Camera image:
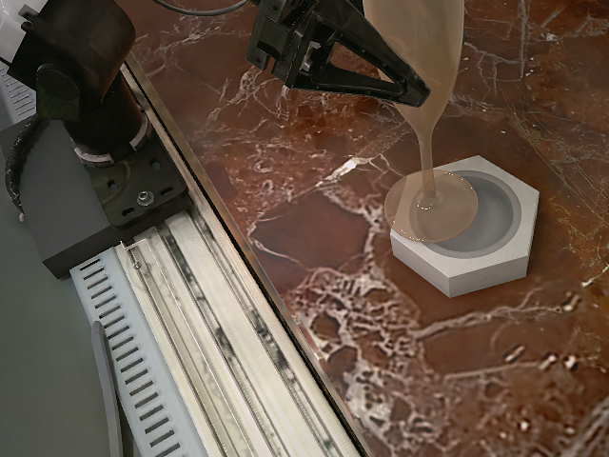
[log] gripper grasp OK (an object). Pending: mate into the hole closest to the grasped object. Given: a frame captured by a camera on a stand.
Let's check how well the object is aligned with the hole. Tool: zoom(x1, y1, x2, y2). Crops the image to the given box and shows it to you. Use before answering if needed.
zoom(259, 0, 609, 350)
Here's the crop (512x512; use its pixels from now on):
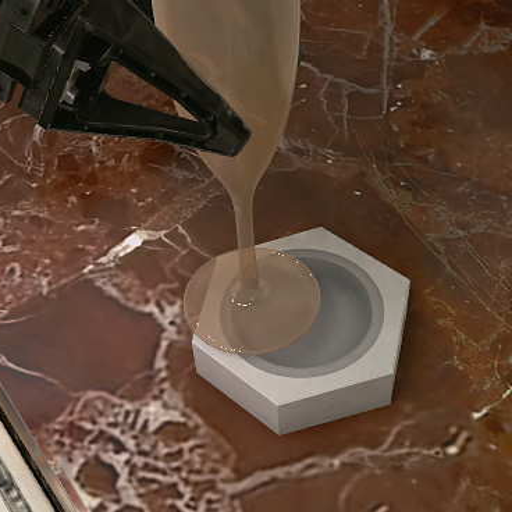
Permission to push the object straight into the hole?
No. Move the object 24.2 mm right and 3.7 mm to the near side. Then slide it straight in.
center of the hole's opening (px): (300, 310)
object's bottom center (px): (251, 301)
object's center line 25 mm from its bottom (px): (248, 269)
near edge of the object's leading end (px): (253, 355)
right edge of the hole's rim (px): (372, 306)
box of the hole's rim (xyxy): [230, 257, 371, 368]
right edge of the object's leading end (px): (320, 296)
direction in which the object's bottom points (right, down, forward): [0.19, 0.60, 0.78]
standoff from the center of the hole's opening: 5.5 mm
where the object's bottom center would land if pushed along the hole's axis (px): (251, 307)
